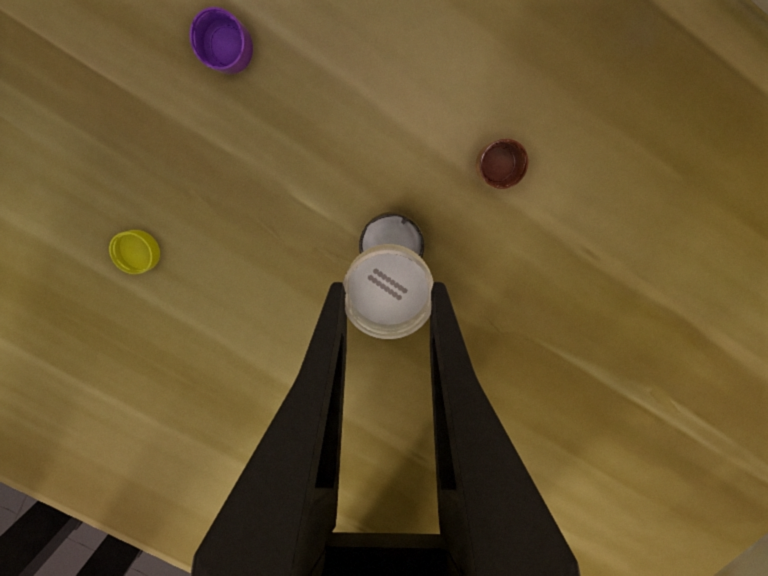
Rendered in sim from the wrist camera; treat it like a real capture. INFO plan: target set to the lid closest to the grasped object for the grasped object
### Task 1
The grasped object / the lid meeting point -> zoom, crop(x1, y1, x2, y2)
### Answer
crop(280, 140, 540, 400)
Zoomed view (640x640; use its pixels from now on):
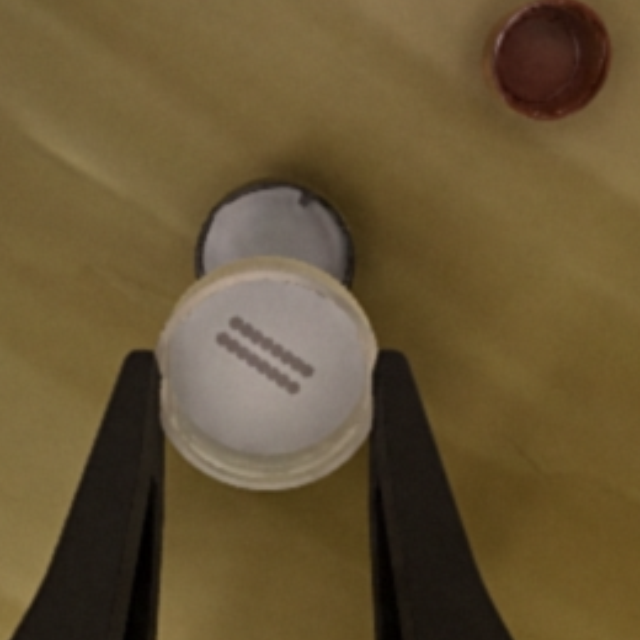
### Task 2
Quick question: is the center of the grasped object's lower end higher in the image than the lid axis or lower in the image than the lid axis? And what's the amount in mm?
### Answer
13.3 mm higher
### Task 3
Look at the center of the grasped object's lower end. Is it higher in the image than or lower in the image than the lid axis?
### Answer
Higher
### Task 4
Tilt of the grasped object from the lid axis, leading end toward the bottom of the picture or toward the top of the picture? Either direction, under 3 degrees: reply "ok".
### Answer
ok
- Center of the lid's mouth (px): [274, 263]
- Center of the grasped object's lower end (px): [267, 359]
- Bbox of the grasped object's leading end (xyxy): [161, 254, 375, 458]
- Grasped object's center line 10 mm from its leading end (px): [266, 382]
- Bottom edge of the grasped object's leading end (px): [267, 459]
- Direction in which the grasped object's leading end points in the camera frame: [0.03, -0.30, 0.95]
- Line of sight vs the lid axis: 12 degrees
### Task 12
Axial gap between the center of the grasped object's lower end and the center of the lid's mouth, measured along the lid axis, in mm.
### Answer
Can't tell exactly when looking along the axis: probably 107 to 136 mm. A look from the side would settle it.
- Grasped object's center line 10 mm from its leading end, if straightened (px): [265, 382]
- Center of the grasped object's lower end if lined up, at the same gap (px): [258, 447]
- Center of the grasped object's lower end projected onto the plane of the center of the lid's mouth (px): [279, 213]
